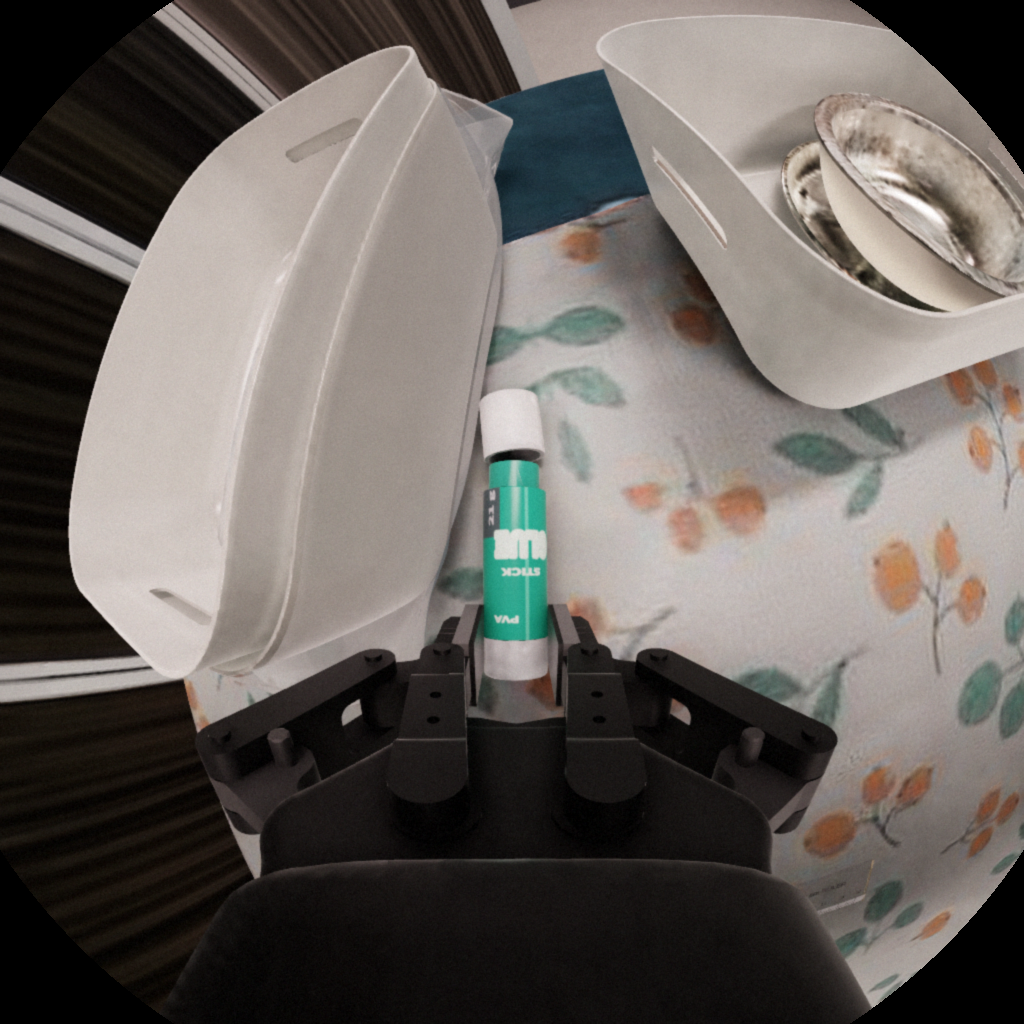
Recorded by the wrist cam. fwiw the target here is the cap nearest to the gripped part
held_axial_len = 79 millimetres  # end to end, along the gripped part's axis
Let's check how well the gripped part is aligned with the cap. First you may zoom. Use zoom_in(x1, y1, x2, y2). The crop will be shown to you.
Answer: zoom_in(400, 370, 700, 670)
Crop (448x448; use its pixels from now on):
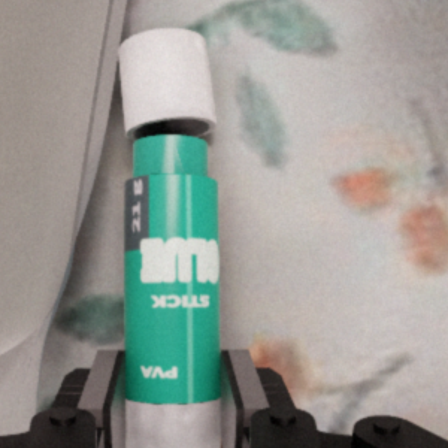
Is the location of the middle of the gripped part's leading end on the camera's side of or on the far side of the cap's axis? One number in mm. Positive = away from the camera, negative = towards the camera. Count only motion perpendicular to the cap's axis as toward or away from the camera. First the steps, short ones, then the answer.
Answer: Leading end at [170, 144], cap at [171, 131]
Gap along the axis ≈ 4.0 mm
Pushed straight in, it lands at [168, 129]
Its miss has a component of 1.9 px towards the camera
Scale that way ≈ 1.02 px/mm
Offset = 1.9 / 1.02 = 1.9 mm
So: -1.9
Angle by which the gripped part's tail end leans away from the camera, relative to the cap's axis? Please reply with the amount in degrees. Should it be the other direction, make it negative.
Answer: -1
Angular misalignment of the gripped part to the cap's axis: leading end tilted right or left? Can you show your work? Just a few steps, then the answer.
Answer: Leading end at [170, 144]
50 mm back along its center line: [171, 339]
If it were straight, that would be at [190, 338]
The difference has a component of 18.9 px left
At about 4.0 px/mm, that's 18.9 / 4.0 = 4.7 mm
Its tail end leans asin(4.7 / 50) = 5° that way, so its leading end points right
So: right
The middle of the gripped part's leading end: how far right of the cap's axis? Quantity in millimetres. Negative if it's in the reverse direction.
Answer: -0.6
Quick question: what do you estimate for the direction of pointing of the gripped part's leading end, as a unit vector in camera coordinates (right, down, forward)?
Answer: [-0.01, -0.99, 0.15]
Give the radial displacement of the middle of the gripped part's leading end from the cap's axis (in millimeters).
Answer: 2.0 mm
